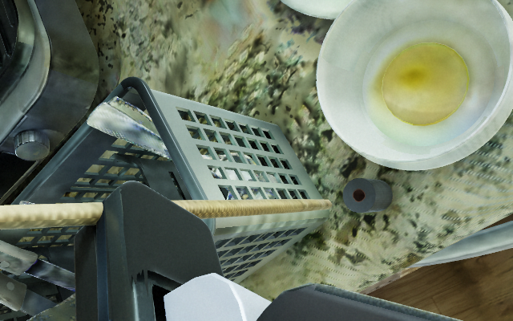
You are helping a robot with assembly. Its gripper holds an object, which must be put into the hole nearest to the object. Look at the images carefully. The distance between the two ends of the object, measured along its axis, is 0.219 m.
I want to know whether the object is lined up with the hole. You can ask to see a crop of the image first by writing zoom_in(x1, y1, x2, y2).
zoom_in(290, 160, 390, 260)
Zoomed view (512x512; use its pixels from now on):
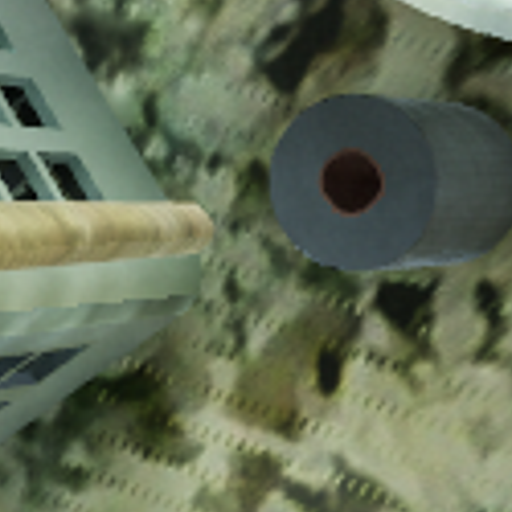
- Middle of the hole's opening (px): (351, 182)
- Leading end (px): (190, 228)
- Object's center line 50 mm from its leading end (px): (78, 233)
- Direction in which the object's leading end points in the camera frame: [0.34, 0.08, 0.94]
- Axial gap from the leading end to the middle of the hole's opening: 30 mm
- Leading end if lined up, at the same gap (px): (251, 181)
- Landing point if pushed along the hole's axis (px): (294, 225)
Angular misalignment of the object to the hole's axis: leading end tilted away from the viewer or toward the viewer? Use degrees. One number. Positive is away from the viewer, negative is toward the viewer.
13
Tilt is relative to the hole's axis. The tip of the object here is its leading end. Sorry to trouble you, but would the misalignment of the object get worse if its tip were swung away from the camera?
Yes
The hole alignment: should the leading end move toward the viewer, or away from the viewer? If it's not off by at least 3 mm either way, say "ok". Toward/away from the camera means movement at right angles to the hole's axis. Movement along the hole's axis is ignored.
Toward
